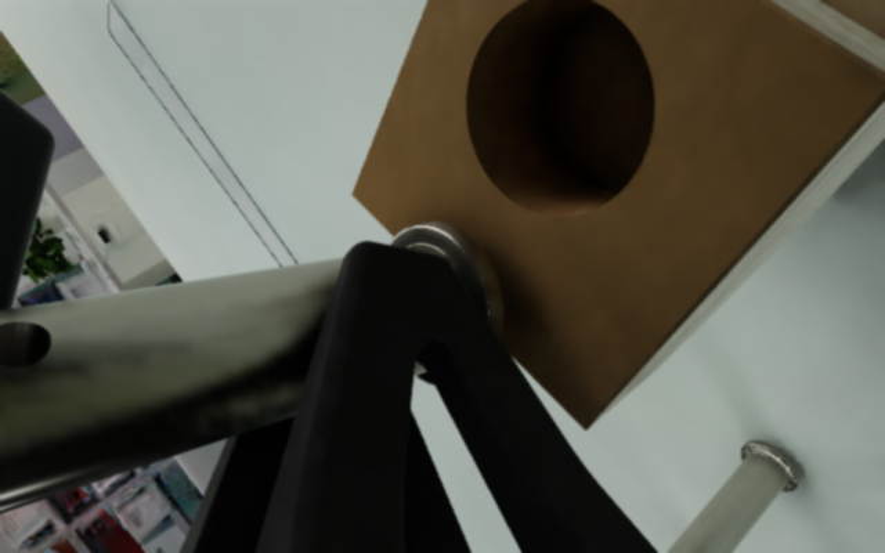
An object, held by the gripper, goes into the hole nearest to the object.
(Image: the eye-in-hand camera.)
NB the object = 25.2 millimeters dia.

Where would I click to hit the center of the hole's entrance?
(551, 110)

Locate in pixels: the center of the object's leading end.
(443, 302)

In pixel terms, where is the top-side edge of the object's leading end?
(425, 223)

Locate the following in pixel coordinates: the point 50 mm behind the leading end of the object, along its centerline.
(106, 384)

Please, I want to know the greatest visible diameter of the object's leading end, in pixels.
162 px

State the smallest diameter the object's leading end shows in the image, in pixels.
111 px

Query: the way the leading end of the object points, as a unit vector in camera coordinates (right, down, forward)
[0.71, -0.15, 0.69]

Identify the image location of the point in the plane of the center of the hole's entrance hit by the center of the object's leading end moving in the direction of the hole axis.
(461, 293)

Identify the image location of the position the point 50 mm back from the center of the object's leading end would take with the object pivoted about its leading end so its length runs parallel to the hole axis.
(131, 443)

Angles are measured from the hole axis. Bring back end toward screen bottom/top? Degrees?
Toward screen bottom, 7°

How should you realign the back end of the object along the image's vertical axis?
Tilt it down

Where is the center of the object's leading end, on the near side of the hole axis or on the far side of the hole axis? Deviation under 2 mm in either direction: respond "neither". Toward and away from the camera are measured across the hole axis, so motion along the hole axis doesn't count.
far side

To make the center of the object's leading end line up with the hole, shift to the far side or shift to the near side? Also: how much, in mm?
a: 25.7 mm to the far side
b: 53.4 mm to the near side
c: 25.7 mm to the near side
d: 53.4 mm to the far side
c

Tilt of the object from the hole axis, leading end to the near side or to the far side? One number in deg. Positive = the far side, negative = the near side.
-2

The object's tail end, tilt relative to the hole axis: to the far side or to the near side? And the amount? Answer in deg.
far side, 2°

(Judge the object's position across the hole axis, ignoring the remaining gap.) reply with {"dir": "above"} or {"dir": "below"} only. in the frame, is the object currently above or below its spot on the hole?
{"dir": "below"}
